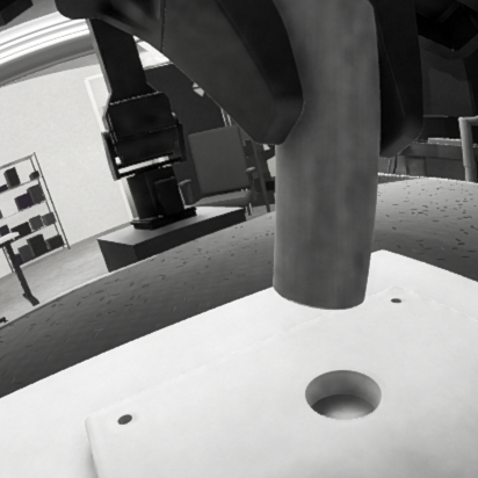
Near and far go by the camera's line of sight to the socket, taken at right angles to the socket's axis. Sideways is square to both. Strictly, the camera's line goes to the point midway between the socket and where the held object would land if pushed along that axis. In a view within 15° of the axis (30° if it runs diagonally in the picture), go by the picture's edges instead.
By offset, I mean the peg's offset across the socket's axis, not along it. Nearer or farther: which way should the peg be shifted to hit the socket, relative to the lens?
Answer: Farther
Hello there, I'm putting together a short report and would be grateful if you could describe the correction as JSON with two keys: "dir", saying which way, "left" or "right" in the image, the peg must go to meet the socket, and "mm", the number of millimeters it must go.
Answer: {"dir": "right", "mm": 4.2}
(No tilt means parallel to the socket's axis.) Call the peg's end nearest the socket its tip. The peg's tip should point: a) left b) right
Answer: b
